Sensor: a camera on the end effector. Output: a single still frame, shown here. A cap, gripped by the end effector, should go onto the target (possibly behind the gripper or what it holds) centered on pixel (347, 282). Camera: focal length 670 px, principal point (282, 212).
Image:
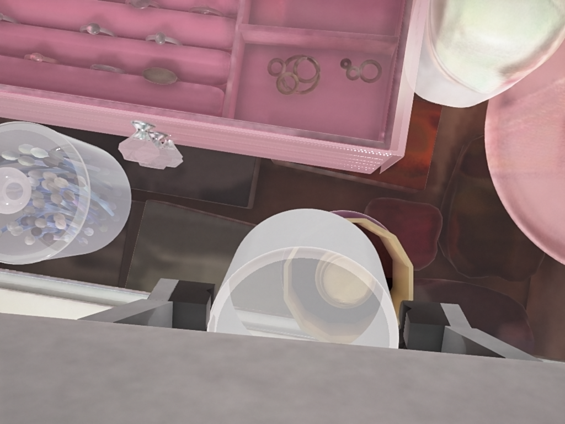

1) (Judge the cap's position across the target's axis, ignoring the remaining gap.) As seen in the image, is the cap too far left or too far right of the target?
Too far left
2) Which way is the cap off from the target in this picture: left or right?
left
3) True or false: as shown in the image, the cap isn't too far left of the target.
False
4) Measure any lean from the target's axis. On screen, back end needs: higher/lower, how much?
Higher, 13°
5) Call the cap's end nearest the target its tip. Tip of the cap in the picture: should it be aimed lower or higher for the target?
lower
